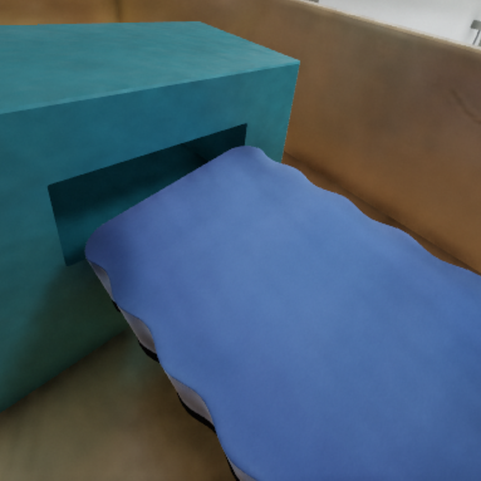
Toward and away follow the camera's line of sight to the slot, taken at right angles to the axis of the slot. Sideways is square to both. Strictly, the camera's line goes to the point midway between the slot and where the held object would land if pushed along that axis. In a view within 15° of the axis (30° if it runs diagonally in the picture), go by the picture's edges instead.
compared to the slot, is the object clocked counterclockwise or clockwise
counterclockwise
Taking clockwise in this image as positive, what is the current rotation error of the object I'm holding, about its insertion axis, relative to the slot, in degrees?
-11°
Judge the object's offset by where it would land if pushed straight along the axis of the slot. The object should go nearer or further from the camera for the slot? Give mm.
Nearer, 8.0 mm.
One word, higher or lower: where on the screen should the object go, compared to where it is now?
higher
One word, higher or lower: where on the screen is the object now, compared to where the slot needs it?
lower
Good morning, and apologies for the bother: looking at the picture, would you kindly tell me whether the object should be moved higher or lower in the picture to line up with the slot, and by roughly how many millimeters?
Higher, by 3.2 mm
